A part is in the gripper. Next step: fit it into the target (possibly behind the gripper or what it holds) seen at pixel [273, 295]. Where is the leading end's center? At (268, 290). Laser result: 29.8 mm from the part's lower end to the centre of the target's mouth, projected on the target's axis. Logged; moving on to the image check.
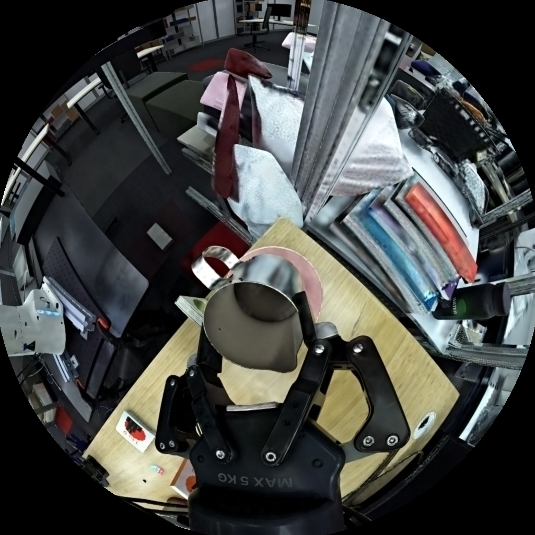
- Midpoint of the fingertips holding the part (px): (254, 307)
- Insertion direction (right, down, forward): [-0.02, 0.20, 0.98]
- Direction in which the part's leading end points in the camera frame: [0.14, -0.21, 0.97]
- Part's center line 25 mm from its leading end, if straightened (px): (268, 288)
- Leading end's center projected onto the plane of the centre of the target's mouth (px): (267, 292)
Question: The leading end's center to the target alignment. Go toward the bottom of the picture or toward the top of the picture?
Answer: Down
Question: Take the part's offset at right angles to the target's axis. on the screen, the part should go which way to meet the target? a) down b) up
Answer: a
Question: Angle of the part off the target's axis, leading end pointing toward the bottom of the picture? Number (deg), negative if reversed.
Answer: -23
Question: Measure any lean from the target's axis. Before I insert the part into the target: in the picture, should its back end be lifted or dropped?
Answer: Lifted
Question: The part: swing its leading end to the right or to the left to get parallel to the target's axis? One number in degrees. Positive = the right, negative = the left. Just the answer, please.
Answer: -9
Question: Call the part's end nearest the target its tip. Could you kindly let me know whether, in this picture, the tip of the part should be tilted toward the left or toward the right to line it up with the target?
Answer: The tip should be tilted toward the left.
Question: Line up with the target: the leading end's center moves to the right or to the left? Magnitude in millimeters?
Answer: 7 mm right
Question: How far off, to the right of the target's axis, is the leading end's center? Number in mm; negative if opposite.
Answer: -7
